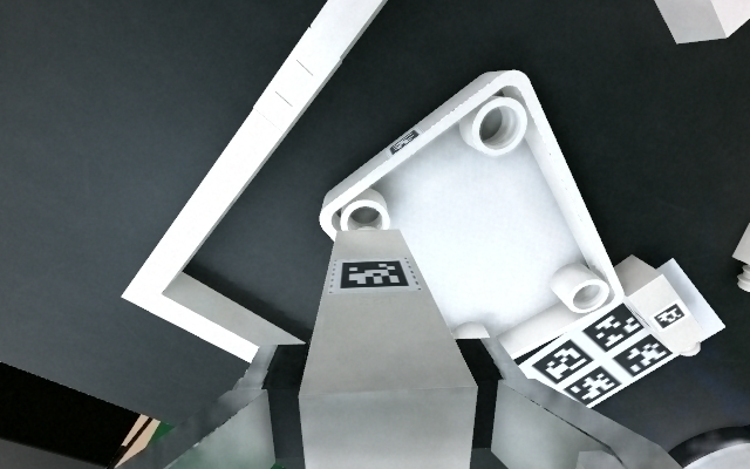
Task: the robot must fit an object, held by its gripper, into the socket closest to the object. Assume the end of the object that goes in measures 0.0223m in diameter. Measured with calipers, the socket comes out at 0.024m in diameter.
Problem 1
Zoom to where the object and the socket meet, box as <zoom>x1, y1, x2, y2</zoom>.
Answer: <zoom>220, 140, 440, 360</zoom>
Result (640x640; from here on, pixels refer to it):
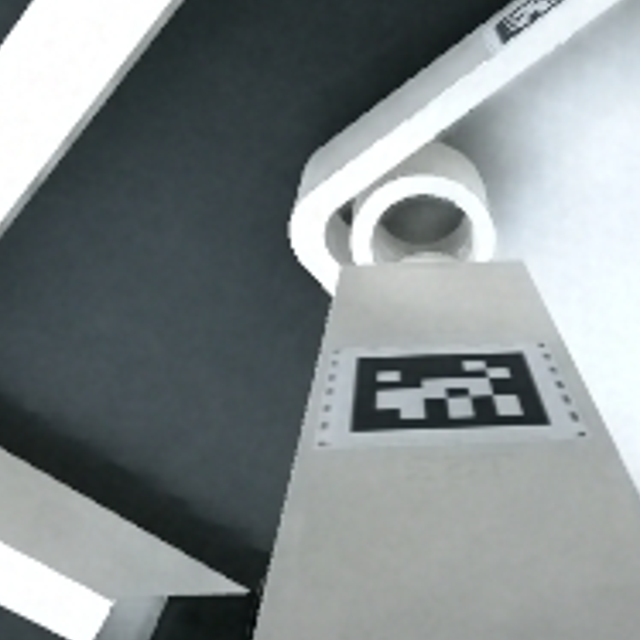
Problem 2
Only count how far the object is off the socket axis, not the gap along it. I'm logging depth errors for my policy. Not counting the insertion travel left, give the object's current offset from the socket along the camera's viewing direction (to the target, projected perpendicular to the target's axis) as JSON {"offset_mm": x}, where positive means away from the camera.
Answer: {"offset_mm": -1.8}
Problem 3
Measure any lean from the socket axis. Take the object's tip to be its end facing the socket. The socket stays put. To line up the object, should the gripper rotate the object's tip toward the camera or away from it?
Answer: Rotate the tip 10° toward the camera.
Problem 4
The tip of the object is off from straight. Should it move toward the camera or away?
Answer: toward
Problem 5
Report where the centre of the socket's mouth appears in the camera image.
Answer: x=424, y=244
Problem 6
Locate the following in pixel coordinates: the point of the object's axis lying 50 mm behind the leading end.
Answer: x=440, y=408
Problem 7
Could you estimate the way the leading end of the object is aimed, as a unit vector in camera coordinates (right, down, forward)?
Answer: [-0.06, -0.28, 0.96]
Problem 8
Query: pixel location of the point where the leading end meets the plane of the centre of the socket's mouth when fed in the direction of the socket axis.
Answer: x=424, y=237
